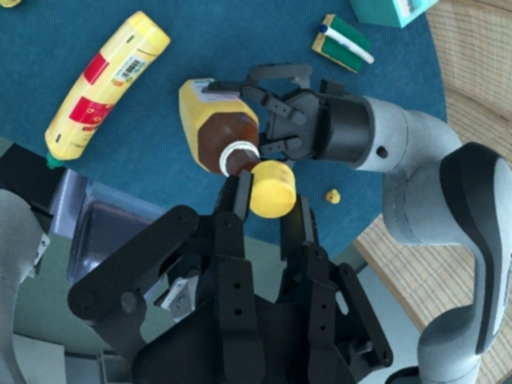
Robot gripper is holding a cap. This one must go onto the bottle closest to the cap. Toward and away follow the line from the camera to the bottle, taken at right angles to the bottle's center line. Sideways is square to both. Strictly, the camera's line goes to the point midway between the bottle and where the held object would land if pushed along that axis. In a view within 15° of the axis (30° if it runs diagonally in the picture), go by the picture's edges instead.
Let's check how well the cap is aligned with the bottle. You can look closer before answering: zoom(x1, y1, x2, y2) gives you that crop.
zoom(210, 130, 330, 250)
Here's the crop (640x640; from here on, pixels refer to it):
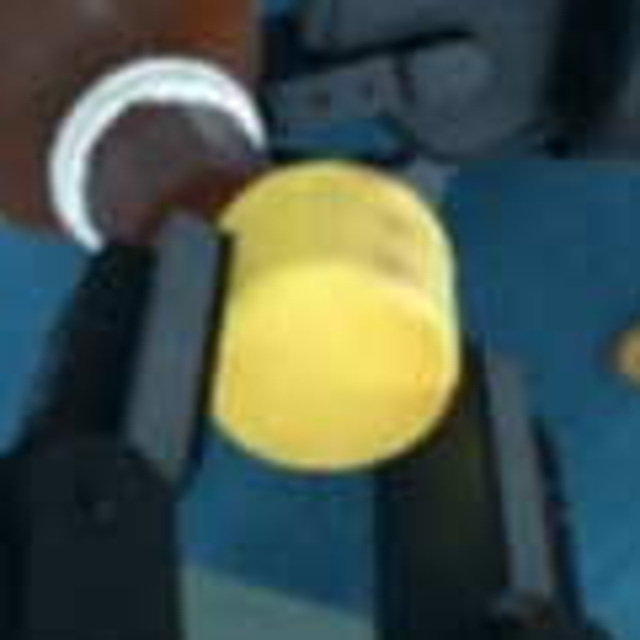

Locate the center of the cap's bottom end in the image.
(324,269)

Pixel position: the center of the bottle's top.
(211,242)

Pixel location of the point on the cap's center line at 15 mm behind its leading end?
(321,350)

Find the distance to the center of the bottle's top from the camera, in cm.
15.3 cm

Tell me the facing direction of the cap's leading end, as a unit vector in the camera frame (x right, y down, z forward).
[0.07, -0.63, 0.78]

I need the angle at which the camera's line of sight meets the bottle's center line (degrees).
40.7°

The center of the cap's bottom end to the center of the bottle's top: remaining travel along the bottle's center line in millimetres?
12.2 mm

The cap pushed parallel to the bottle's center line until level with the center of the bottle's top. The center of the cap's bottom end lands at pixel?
(283,214)

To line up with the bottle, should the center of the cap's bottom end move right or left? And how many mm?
Left, 9.3 mm

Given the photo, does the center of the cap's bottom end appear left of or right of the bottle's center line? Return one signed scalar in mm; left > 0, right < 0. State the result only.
-9.3

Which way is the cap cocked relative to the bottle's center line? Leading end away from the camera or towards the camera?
Away

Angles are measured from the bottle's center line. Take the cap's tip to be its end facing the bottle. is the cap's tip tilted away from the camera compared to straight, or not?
yes

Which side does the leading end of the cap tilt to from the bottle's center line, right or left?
Right

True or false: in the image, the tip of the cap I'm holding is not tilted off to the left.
True

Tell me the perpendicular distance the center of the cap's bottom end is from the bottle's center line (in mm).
9.7 mm
